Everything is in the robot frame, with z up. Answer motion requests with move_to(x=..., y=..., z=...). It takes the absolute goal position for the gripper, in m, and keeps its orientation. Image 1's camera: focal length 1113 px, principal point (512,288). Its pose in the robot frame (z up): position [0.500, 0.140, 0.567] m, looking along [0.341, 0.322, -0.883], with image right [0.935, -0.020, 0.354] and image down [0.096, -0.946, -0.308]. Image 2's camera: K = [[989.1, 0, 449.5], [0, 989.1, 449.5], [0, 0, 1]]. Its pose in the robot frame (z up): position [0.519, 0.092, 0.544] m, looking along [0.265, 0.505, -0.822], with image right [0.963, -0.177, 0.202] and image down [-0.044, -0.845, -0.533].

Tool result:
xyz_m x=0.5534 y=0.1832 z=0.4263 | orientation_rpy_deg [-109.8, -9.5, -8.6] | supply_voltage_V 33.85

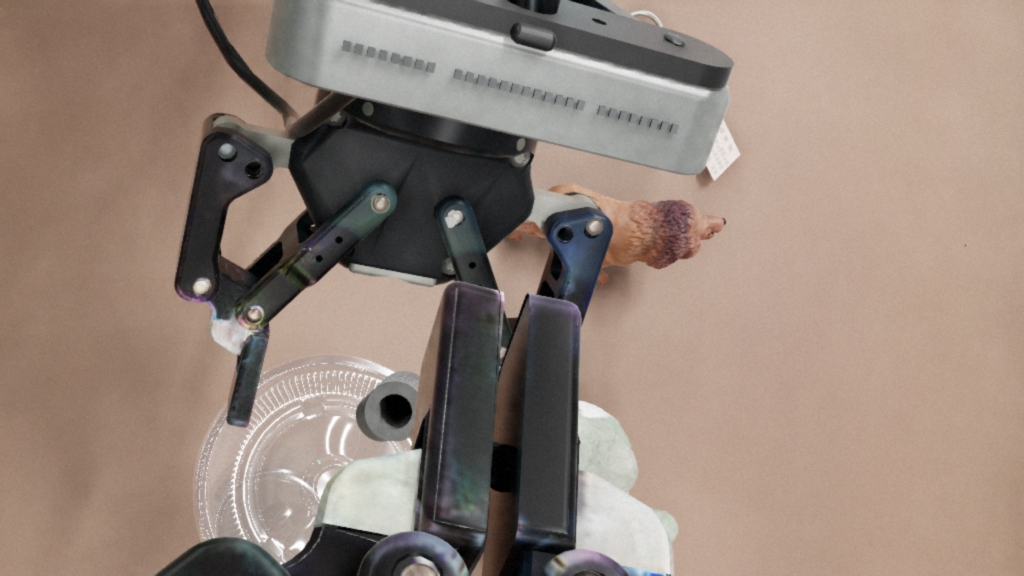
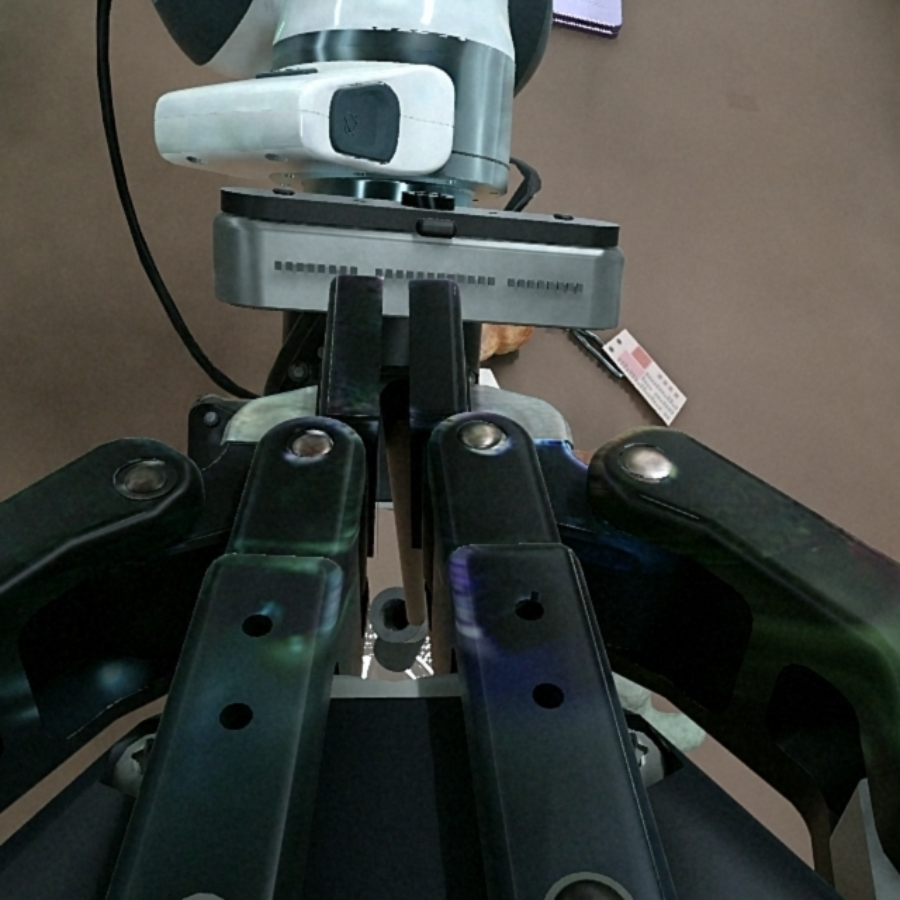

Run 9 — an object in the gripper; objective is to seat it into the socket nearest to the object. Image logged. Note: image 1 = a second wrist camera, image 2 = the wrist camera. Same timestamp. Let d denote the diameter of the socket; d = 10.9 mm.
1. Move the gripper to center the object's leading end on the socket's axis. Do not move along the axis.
move_to(x=0.5442, y=0.1865, z=0.4243)

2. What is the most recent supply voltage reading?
33.85 V

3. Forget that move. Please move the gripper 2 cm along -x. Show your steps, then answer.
Now at x=0.5534 y=0.1832 z=0.4263
Move by x=-0.0200 y=0.0000 z=0.0000
x: 0.5534 - 0.0200 = 0.5334
y: 0.1832 + 0.0000 = 0.1832
z: 0.4263 + 0.0000 = 0.4263
Answer: move_to(x=0.5334, y=0.1832, z=0.4263)
